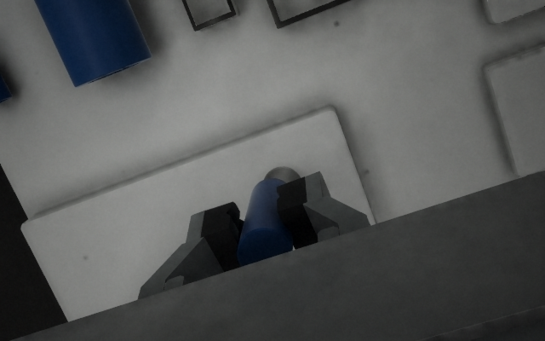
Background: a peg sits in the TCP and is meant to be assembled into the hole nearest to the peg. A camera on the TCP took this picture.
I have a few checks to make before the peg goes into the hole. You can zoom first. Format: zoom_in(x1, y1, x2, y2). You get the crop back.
zoom_in(160, 110, 350, 300)
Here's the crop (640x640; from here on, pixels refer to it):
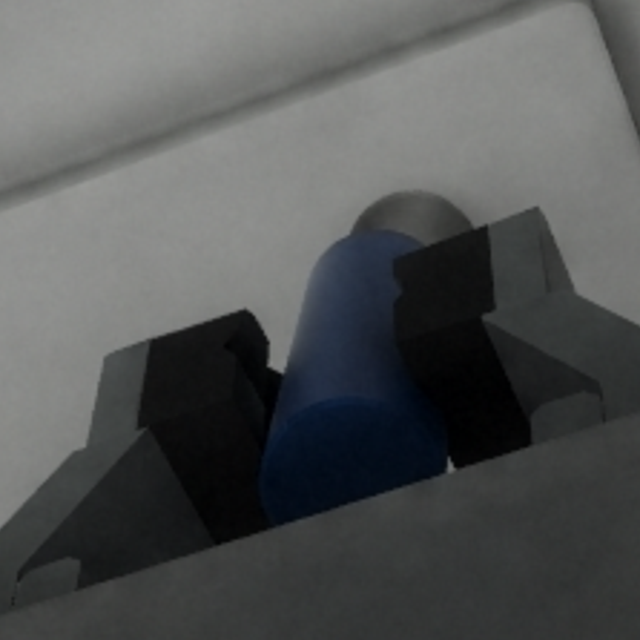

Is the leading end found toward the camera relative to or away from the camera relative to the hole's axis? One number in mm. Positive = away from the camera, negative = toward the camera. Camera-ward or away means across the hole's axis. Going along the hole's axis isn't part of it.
-5.0

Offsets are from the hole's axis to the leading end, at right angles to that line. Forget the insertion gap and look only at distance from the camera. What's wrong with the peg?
Too close to the camera.

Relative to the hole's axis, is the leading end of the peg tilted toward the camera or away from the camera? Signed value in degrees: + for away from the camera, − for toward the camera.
-1
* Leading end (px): [379, 297]
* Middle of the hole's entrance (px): [413, 255]
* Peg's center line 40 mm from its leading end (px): [357, 443]
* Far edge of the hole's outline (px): [405, 317]
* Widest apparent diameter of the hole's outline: 131 px
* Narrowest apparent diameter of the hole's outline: 125 px
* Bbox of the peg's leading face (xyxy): [306, 228, 452, 366]
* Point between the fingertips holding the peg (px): [351, 327]
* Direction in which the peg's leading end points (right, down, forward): [0.05, -0.28, 0.96]
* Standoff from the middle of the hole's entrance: 35.0 mm
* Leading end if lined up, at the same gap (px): [403, 344]
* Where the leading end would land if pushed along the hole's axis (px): [392, 214]
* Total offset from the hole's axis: 6.0 mm
